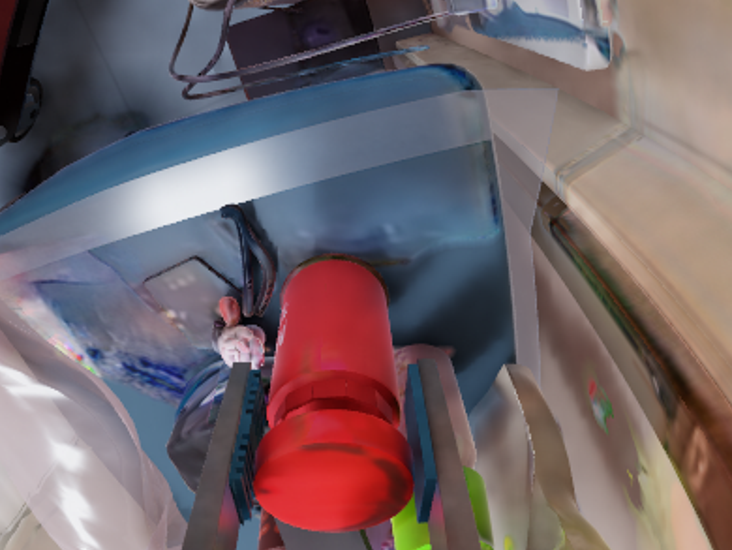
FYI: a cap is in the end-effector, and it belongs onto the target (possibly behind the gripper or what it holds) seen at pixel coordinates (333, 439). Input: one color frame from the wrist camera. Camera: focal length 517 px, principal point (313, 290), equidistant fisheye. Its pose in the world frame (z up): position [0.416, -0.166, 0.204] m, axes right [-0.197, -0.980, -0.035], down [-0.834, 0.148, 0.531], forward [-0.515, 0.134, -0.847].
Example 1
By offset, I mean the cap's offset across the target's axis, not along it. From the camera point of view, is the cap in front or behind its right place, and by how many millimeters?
In front, 9.4 mm
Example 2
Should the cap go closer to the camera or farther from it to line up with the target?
Farther
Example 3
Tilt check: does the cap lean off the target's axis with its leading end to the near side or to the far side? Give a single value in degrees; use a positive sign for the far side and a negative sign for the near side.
-0.9
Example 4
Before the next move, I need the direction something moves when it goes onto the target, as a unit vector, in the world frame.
[0.00, 0.00, -1.00]
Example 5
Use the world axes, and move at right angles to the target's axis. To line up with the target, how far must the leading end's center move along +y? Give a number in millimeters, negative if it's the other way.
1.8
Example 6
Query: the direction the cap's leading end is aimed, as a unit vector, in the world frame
[0.02, -0.01, -1.00]
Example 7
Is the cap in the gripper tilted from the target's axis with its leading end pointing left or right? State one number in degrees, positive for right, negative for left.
0.1
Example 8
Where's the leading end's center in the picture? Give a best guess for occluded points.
(334, 461)
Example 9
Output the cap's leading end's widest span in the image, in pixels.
157
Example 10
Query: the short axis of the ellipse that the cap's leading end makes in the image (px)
96
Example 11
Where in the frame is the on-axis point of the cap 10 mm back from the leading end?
(333, 488)
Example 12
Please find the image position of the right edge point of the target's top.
(394, 438)
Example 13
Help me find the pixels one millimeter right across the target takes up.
3.0
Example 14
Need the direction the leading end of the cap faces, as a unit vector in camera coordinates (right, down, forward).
[0.04, -0.54, 0.84]
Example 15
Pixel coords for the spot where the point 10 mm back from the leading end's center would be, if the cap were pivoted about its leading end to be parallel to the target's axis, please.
(333, 487)
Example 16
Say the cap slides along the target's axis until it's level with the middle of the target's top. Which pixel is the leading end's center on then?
(334, 420)
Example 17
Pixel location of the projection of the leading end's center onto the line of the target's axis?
(333, 479)
